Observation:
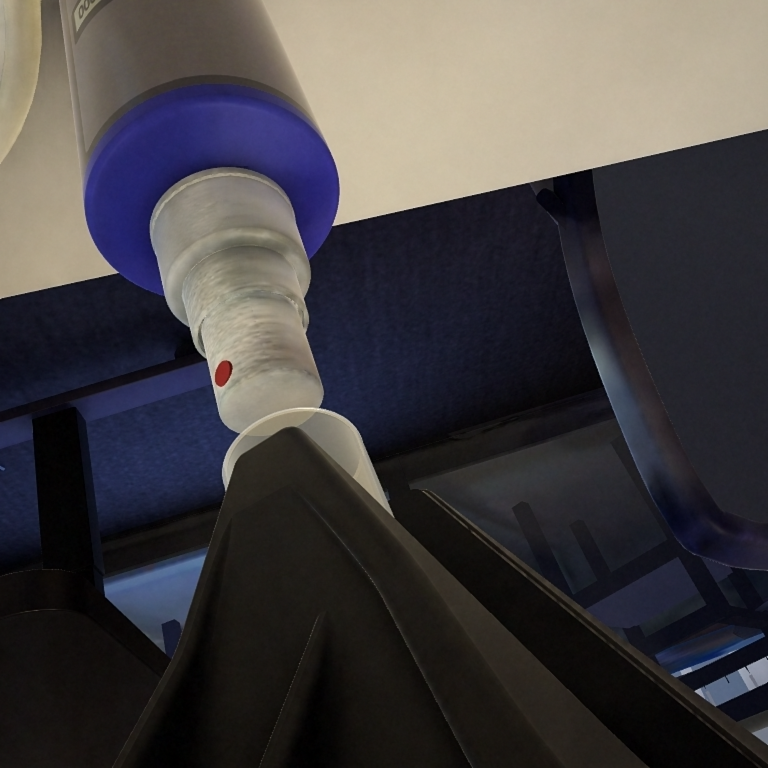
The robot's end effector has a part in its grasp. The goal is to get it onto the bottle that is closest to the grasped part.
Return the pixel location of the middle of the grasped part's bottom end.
(294, 464)
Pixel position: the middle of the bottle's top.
(273, 406)
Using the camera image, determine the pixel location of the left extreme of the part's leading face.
(224, 486)
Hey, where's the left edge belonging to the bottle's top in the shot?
(220, 422)
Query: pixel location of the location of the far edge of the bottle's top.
(281, 435)
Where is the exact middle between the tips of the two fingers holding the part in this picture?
(336, 471)
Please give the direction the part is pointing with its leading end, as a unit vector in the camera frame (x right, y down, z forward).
[-0.29, -0.56, 0.77]
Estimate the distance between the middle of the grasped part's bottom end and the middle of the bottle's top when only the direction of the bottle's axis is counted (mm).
11.5 mm
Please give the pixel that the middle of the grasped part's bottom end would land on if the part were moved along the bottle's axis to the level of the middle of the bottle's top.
(278, 406)
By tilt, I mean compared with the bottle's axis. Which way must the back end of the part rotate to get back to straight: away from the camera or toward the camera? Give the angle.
Away from the camera, 17°
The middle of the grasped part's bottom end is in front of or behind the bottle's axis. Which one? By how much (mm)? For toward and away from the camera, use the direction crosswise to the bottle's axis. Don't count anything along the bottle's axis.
Behind, 0.4 mm
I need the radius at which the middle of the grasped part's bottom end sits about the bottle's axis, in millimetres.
0.8 mm
